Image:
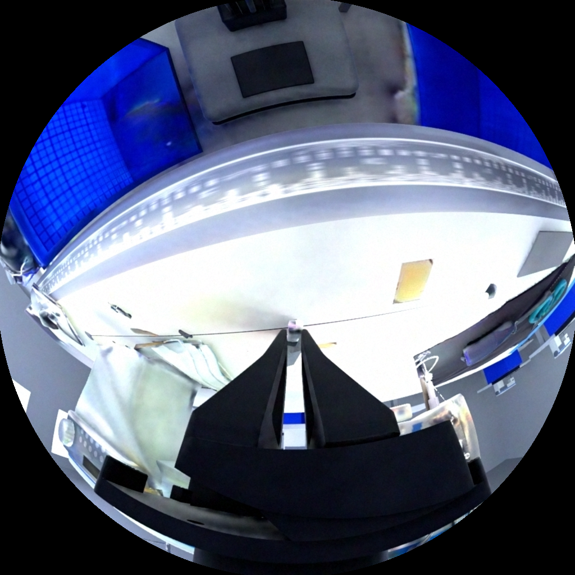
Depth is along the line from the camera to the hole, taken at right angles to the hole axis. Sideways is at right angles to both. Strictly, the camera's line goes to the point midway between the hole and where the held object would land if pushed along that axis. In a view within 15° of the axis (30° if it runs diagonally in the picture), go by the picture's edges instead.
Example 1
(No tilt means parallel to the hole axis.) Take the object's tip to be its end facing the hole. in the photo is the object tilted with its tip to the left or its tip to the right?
right
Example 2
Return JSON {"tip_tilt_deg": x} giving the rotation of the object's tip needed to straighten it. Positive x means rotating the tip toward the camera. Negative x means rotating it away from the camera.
{"tip_tilt_deg": 16}
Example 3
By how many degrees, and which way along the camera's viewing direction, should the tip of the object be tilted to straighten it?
16° toward the camera
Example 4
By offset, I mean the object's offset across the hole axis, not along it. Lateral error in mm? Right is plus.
-1.2 mm
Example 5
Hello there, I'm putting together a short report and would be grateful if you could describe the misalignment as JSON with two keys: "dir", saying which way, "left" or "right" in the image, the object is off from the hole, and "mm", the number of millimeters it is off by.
{"dir": "left", "mm": 1.2}
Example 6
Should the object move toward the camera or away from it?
toward
